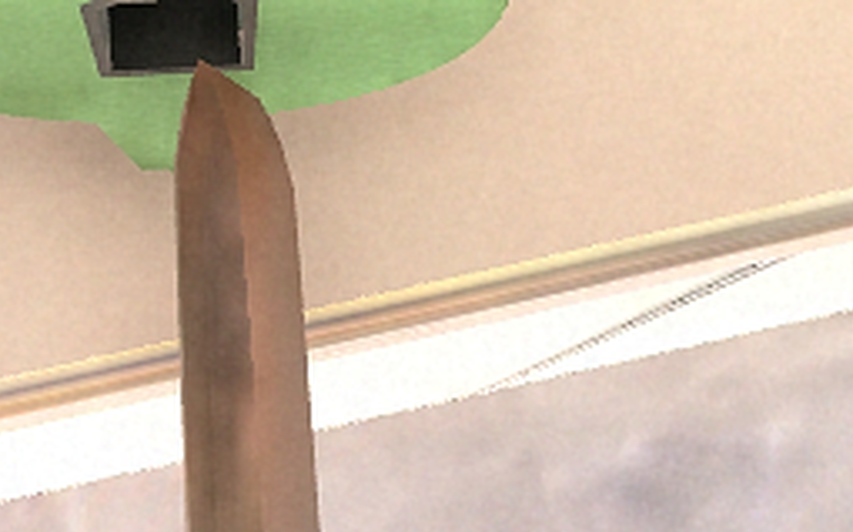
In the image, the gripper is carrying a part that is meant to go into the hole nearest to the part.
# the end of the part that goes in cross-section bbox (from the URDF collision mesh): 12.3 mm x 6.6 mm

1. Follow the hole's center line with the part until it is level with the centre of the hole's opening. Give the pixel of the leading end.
(225, 36)
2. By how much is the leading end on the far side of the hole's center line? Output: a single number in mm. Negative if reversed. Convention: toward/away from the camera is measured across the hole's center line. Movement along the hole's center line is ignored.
1
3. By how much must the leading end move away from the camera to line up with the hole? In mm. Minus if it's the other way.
-1
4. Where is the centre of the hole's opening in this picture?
(172, 36)
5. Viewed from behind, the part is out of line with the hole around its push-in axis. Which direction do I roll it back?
Clockwise
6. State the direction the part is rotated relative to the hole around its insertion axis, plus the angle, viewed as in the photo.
counterclockwise, 25°
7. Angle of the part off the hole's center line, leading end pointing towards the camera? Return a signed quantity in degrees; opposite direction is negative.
-2
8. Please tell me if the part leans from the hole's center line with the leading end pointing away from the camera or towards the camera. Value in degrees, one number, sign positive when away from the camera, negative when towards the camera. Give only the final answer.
2
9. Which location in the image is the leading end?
(228, 77)
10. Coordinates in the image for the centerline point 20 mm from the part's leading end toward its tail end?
(242, 332)
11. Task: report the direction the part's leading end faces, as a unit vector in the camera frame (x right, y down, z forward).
[-0.05, -1.00, 0.02]
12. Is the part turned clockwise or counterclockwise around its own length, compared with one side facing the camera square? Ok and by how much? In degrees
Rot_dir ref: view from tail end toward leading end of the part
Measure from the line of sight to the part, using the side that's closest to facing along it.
24° counterclockwise
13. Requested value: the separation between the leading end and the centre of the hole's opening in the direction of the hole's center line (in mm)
3
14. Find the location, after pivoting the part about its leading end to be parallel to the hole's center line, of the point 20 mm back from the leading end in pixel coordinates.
(243, 333)
